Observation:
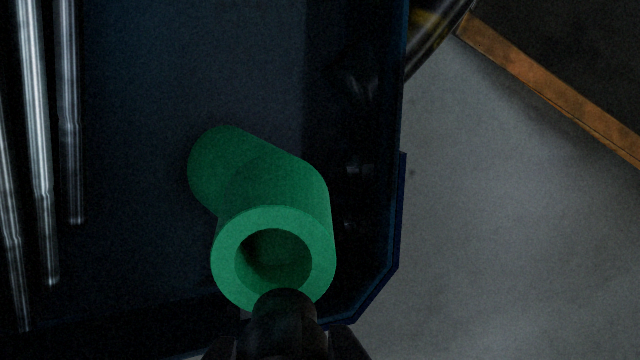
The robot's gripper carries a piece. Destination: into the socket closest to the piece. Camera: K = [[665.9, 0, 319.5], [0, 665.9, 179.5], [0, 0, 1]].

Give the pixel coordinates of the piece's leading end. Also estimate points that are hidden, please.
(284, 313)
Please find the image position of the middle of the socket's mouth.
(273, 263)
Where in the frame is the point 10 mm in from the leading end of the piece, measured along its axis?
(283, 344)
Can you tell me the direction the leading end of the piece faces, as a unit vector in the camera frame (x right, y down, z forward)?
[-0.03, -0.37, 0.93]
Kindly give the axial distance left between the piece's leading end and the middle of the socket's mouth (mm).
24
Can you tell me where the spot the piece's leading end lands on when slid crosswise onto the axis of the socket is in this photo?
(269, 324)
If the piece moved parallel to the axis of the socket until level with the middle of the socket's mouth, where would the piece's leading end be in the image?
(286, 254)
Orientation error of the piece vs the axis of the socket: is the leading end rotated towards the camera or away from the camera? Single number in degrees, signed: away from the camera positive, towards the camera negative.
1
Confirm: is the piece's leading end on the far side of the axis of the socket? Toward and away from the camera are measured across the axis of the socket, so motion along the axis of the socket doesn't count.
no
